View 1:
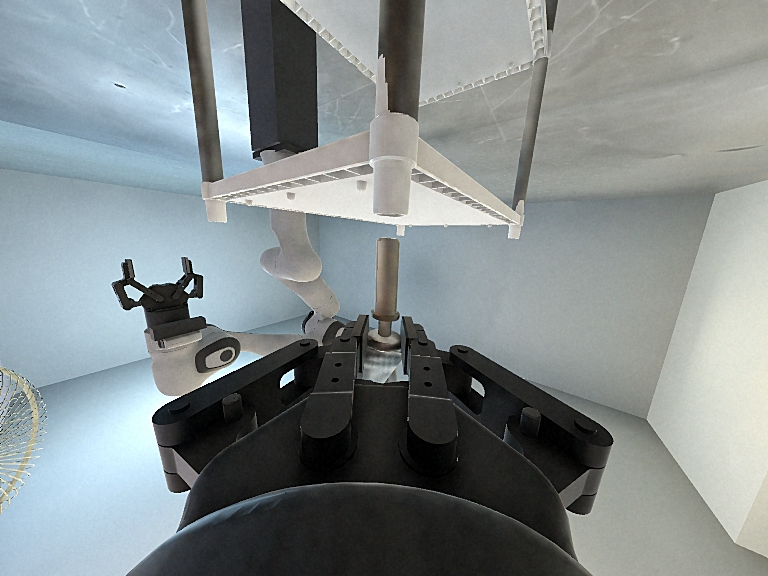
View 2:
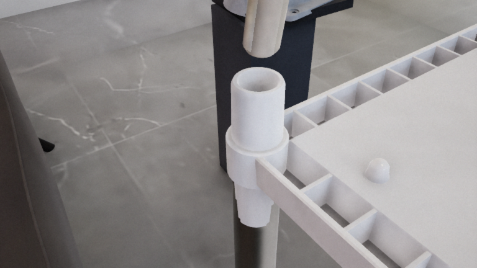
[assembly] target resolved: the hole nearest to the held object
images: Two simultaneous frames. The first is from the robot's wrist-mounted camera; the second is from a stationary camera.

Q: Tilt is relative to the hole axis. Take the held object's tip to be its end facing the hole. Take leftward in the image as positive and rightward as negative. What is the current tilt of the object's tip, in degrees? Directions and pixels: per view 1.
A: -2°

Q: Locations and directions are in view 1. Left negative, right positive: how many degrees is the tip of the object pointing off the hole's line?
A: 2°

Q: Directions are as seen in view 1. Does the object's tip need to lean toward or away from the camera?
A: It needs to lean away from the camera.

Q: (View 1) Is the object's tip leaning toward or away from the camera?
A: It's leaning toward the camera.

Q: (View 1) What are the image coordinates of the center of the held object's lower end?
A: [388, 237]

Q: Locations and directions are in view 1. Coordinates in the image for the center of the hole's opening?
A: [390, 215]

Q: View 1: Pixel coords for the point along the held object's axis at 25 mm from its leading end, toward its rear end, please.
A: [385, 278]

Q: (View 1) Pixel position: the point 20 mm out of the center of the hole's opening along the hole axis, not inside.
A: [388, 250]

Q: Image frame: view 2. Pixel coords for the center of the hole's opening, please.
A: [258, 79]

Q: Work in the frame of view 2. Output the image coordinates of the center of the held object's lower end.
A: [259, 50]

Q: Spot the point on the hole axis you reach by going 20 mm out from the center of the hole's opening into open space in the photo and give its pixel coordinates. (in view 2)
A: [259, 29]

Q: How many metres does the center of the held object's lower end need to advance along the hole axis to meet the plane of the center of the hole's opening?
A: 0.0124 m

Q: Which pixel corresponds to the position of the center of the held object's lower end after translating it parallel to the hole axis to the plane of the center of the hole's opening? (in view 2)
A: [258, 80]

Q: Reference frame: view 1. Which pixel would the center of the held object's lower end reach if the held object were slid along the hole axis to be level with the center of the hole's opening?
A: [389, 215]
